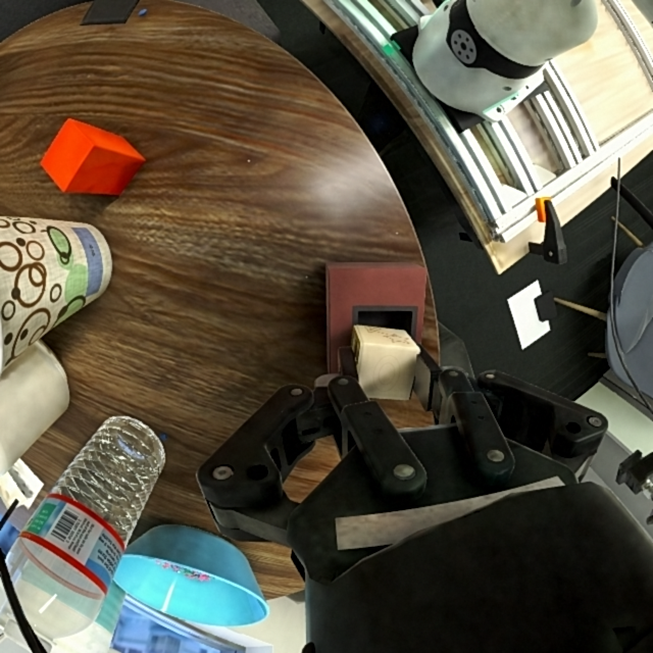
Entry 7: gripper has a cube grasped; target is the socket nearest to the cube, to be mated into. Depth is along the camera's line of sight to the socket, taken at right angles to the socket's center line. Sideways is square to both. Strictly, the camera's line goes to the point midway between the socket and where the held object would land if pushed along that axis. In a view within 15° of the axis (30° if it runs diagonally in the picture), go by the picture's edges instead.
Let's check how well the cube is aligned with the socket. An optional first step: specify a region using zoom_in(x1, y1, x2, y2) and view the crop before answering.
zoom_in(320, 320, 450, 450)
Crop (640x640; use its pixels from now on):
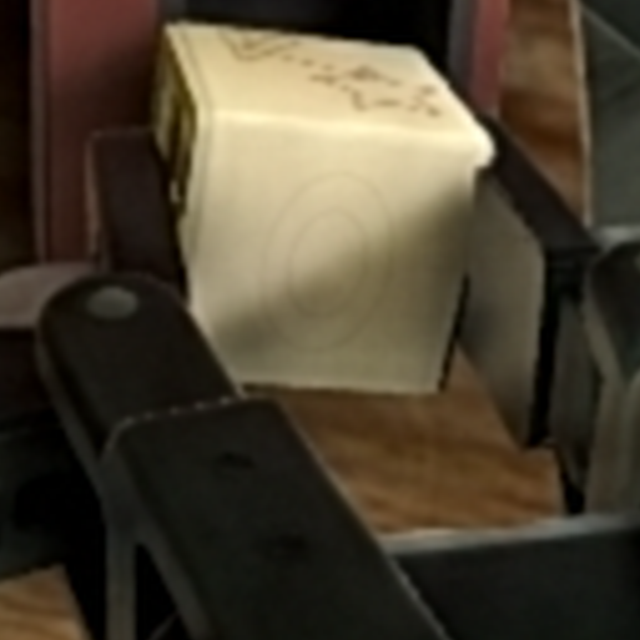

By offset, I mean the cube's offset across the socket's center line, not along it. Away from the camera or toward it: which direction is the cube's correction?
Toward the camera.

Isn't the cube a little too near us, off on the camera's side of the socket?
No

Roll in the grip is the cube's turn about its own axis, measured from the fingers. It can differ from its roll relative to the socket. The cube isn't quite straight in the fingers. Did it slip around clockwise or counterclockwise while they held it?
It slipped around clockwise, 8 degrees.

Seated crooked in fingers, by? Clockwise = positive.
+8°

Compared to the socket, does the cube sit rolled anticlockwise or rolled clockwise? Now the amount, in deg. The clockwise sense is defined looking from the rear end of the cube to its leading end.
6 degrees clockwise

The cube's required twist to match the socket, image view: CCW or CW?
CCW
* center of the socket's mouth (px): [317, 82]
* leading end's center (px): [275, 151]
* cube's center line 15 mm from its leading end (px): [299, 206]
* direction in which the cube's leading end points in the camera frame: [-0.03, -0.33, 0.94]
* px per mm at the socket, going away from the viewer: 7.8
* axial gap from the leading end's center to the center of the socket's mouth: 2 mm
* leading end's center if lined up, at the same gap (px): [321, 88]
